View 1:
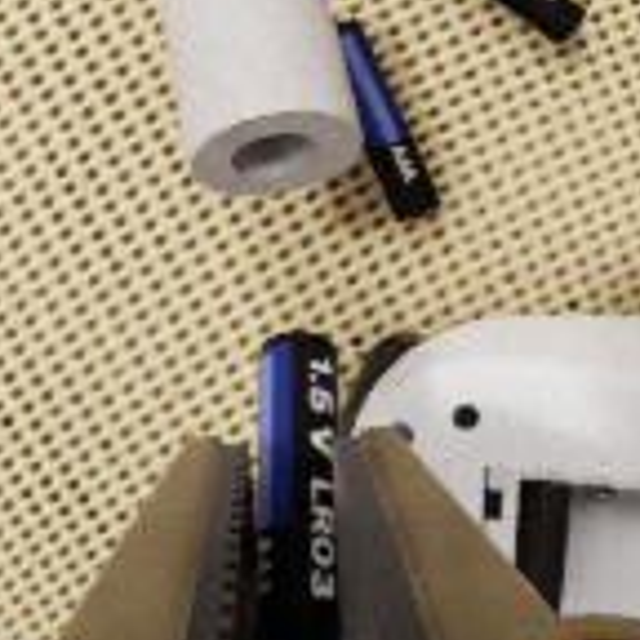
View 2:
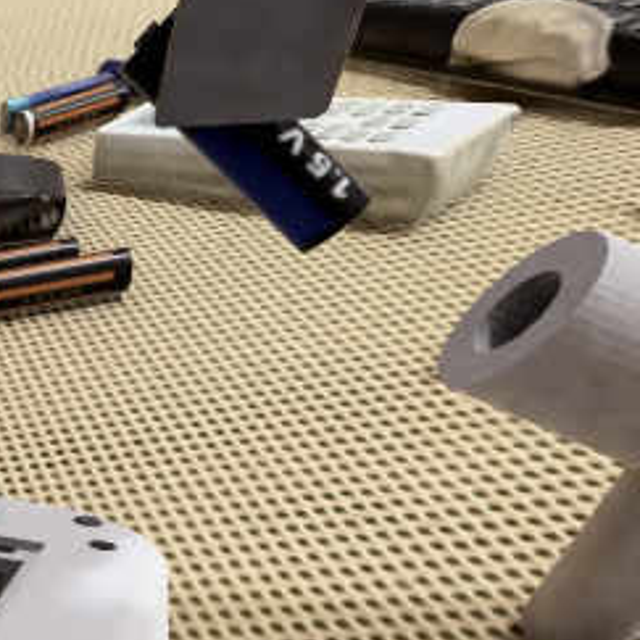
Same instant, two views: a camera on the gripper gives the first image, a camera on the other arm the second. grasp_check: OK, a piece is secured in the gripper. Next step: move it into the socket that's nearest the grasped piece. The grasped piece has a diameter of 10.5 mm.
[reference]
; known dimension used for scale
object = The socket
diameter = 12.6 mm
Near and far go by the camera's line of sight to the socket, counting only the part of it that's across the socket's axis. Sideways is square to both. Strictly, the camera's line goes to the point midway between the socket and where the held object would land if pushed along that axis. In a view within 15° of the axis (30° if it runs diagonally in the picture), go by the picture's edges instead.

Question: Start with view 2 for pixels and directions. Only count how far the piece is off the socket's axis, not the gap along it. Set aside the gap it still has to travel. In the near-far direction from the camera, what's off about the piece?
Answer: It's too far from the camera.

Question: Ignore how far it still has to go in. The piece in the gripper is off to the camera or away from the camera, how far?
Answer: Away from the camera, 2.1 mm.
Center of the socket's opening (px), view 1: (276, 156)
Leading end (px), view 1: (298, 348)
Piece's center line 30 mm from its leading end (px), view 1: (298, 561)
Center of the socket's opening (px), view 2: (515, 311)
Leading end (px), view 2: (337, 227)
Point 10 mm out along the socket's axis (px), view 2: (454, 285)
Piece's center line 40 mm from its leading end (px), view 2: (162, 51)
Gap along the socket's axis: 0.0295 m
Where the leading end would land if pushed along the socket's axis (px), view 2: (515, 302)
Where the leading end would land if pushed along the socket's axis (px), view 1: (260, 157)

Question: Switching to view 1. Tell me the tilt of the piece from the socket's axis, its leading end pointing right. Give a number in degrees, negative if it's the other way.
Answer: 9.1

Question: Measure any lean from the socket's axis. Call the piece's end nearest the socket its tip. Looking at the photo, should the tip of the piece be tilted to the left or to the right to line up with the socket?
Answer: To the left.
